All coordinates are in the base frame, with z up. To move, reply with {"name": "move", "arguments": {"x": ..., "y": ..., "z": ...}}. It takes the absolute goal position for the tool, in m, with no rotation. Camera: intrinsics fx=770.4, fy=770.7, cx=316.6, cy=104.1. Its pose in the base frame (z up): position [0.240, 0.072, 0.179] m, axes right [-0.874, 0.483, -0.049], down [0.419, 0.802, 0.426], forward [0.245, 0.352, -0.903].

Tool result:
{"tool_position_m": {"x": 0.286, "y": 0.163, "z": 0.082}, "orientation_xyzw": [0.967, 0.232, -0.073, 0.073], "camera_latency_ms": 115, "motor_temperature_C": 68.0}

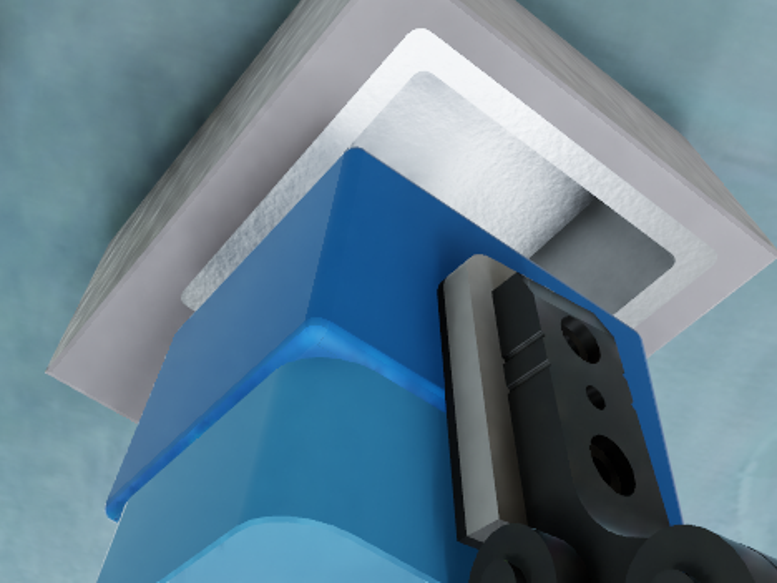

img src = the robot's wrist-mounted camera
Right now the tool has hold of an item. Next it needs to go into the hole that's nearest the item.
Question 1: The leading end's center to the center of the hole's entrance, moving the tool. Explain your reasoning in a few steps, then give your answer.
Now at {"x": 0.286, "y": 0.163, "z": 0.082}
Move by {"x": -0.009, "y": 0.005, "z": -0.016}
x: 0.286 - 0.009 = 0.277
y: 0.163 + 0.005 = 0.168
z: 0.082 - 0.016 = 0.066
Answer: {"name": "move", "arguments": {"x": 0.277, "y": 0.168, "z": 0.066}}
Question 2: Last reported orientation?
[0.967, 0.232, -0.073, 0.073]
